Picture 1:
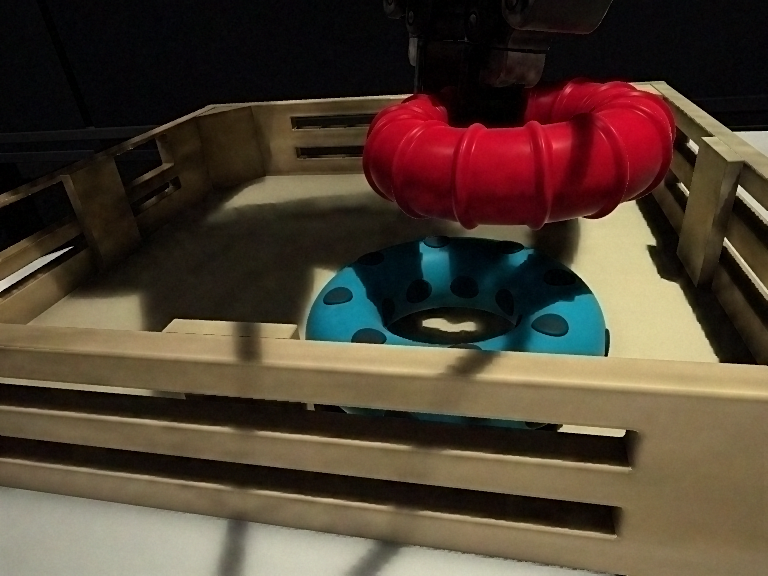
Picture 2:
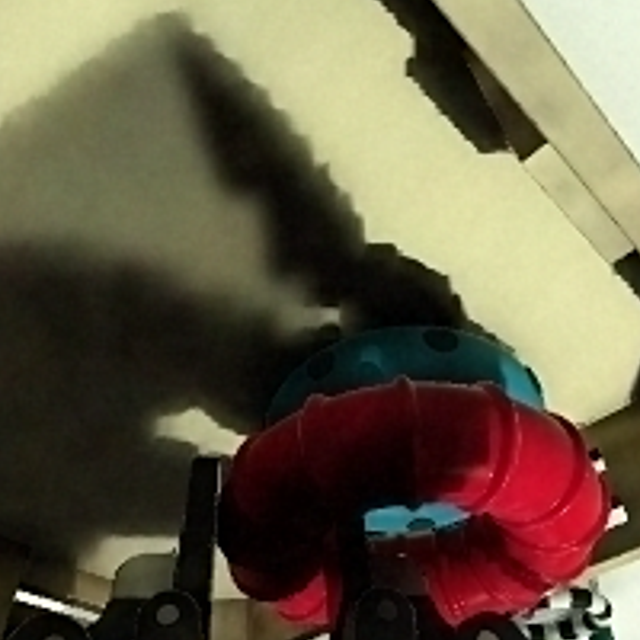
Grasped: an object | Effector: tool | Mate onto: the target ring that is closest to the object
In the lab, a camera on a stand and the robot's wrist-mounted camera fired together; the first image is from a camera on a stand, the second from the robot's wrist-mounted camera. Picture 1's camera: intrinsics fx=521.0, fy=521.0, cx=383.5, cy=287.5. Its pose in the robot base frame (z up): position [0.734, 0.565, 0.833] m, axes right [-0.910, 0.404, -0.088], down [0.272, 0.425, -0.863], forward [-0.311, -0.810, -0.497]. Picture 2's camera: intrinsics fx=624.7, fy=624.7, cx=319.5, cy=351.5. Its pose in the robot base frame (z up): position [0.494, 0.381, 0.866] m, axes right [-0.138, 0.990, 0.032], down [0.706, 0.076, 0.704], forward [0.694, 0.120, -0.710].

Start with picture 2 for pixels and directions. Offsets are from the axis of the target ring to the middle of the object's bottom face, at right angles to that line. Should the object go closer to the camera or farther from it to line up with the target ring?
Farther

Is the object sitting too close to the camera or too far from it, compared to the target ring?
Too close

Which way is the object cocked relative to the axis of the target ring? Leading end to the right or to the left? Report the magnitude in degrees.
right, 0.7 deg

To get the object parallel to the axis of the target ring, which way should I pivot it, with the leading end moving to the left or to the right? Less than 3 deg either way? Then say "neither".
neither

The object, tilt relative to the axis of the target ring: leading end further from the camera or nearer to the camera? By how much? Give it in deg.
nearer, 0.6 deg
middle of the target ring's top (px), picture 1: [448, 284]
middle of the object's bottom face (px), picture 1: [508, 185]
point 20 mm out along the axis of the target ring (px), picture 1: [446, 226]
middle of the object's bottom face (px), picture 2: [399, 475]
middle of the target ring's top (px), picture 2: [408, 475]
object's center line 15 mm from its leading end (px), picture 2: [405, 525]
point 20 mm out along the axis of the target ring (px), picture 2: [417, 529]
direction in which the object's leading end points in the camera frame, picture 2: [-0.02, -0.71, 0.70]
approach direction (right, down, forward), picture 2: [-0.03, -0.70, 0.71]
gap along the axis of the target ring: 22.3 mm
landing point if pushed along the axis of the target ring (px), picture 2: [390, 411]
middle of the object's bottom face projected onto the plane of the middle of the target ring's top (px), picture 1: [506, 244]

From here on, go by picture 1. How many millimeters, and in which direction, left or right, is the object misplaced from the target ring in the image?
19.4 mm, right

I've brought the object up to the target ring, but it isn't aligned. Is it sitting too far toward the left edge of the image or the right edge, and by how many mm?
The right edge, 19.4 mm
